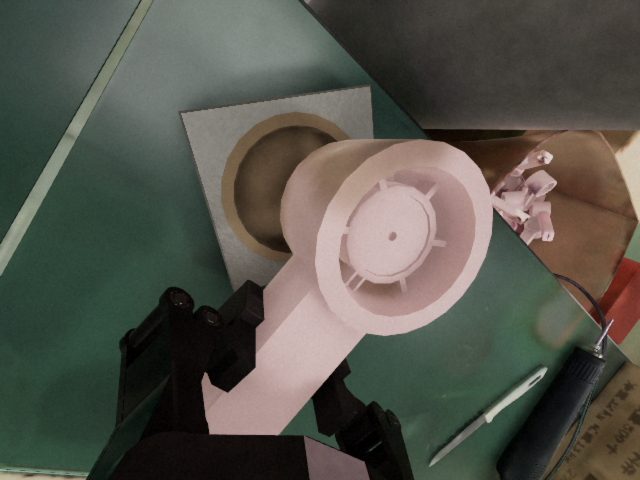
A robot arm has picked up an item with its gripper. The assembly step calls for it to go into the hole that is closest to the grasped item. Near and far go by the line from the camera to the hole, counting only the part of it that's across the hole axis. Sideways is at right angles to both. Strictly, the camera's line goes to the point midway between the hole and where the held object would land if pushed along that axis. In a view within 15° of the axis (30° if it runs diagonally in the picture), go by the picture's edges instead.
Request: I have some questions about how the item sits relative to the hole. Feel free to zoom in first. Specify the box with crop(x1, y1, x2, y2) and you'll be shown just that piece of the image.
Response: crop(160, 0, 500, 340)
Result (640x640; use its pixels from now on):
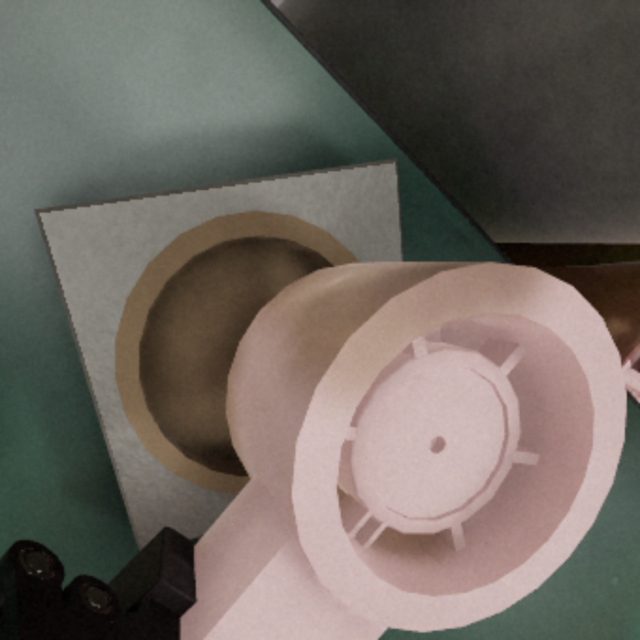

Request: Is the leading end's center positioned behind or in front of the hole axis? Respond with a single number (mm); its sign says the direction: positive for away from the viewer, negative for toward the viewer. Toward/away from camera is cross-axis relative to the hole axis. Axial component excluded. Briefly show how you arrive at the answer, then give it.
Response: Leading end at [352, 398], hole at [263, 364]
Gap along the axis ≈ 30.0 mm
Pushed straight in, it lands at [304, 372]
Its miss has a component of 39.9 px away from the viewer
Scale that way ≈ 3.35 px/mm
Offset = 39.9 / 3.35 = 11.9 mm
So: 11.9

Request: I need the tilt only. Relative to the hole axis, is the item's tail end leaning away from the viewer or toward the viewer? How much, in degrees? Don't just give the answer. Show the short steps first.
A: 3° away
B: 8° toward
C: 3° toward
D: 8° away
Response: Leading end at [352, 398]
30 mm back along its center line: [417, 433]
If it were straight, that would be at [423, 437]
The difference has a component of 7.2 px toward the viewer
At about 4.25 px/mm, that's 7.2 / 4.25 = 1.7 mm
Its tail end leans asin(1.7 / 30) = 3° that way, so its leading end points away from the viewer
So: C

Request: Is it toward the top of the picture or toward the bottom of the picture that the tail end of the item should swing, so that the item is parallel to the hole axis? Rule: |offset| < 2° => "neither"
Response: neither
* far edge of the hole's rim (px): [352, 415]
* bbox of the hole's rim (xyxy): [139, 235, 370, 476]
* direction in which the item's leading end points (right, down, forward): [-0.32, -0.30, 0.90]
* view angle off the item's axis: 27°
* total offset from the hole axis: 12.5 mm
